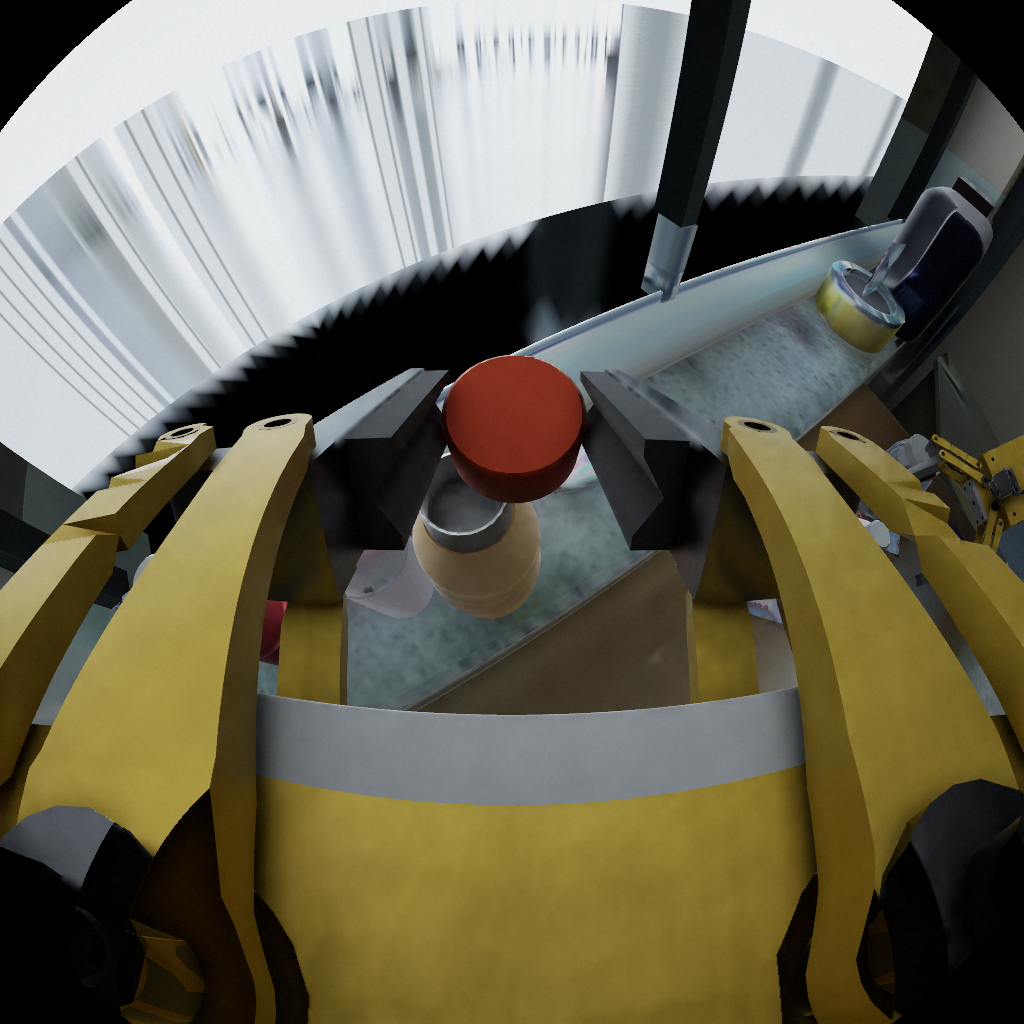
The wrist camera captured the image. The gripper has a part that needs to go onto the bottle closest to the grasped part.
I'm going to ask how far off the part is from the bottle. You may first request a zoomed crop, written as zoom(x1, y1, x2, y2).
zoom(320, 280, 710, 670)
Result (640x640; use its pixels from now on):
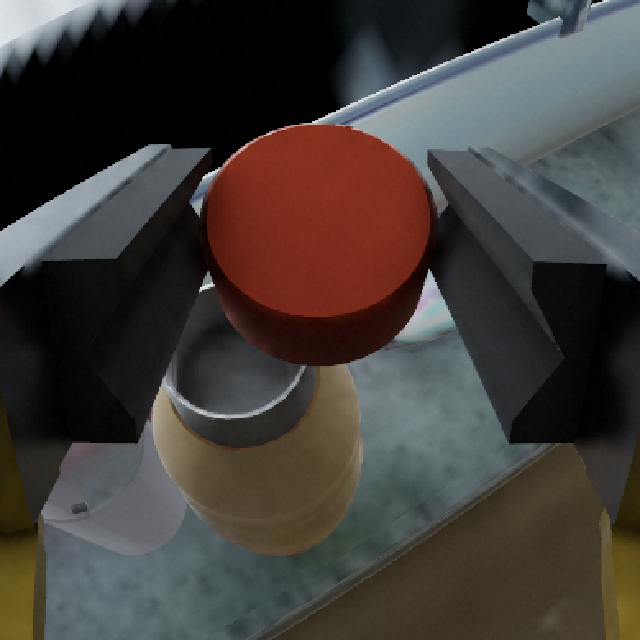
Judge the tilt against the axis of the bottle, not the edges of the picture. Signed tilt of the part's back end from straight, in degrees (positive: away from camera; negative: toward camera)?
-5.3°
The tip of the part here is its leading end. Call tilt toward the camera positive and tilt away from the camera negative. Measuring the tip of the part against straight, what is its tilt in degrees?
-5.3°
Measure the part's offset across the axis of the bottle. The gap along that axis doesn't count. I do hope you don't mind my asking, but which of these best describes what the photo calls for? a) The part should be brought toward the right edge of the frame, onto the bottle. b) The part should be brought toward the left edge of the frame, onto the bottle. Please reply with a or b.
b
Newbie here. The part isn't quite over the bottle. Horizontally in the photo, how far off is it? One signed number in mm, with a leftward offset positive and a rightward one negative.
-20 mm
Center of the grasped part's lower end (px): [319, 266]
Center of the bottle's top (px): [233, 347]
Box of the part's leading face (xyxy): [215, 178, 424, 365]
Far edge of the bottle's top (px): [223, 278]
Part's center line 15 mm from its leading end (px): [318, 227]
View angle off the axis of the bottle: 26.3 deg
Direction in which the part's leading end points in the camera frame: [0.02, 0.29, 0.96]
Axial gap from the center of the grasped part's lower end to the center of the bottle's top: 28 mm
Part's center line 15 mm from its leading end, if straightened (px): [317, 221]
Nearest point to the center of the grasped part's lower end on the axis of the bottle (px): [214, 284]
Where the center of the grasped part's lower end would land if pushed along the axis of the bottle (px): [322, 331]
